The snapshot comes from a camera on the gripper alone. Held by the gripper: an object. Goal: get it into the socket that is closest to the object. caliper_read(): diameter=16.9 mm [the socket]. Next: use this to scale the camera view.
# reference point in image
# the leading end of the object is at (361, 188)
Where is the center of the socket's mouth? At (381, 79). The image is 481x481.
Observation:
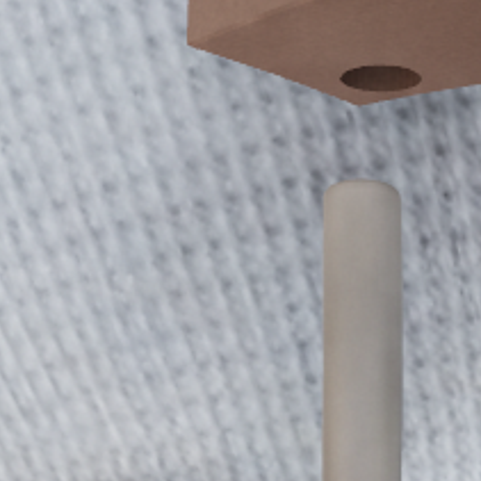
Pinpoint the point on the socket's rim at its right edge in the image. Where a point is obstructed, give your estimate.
(422, 79)

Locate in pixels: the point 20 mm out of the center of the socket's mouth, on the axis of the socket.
(382, 167)

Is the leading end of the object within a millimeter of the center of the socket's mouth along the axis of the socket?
No

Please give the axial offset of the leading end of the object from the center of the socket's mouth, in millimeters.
25.3 mm

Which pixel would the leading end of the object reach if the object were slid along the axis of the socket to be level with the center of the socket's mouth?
(360, 72)

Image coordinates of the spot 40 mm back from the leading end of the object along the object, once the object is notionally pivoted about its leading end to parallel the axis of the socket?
(363, 383)

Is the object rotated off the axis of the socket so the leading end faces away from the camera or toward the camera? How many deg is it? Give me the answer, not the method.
Away, 8°

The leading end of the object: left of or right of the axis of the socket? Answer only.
Left

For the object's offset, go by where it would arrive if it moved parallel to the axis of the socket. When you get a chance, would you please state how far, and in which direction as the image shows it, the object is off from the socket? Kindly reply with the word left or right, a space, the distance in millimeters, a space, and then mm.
left 4.3 mm

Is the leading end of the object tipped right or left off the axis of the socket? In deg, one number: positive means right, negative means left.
0

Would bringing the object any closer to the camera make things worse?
Yes

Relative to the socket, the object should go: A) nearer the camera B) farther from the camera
B

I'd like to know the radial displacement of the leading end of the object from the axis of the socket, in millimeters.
5.7 mm
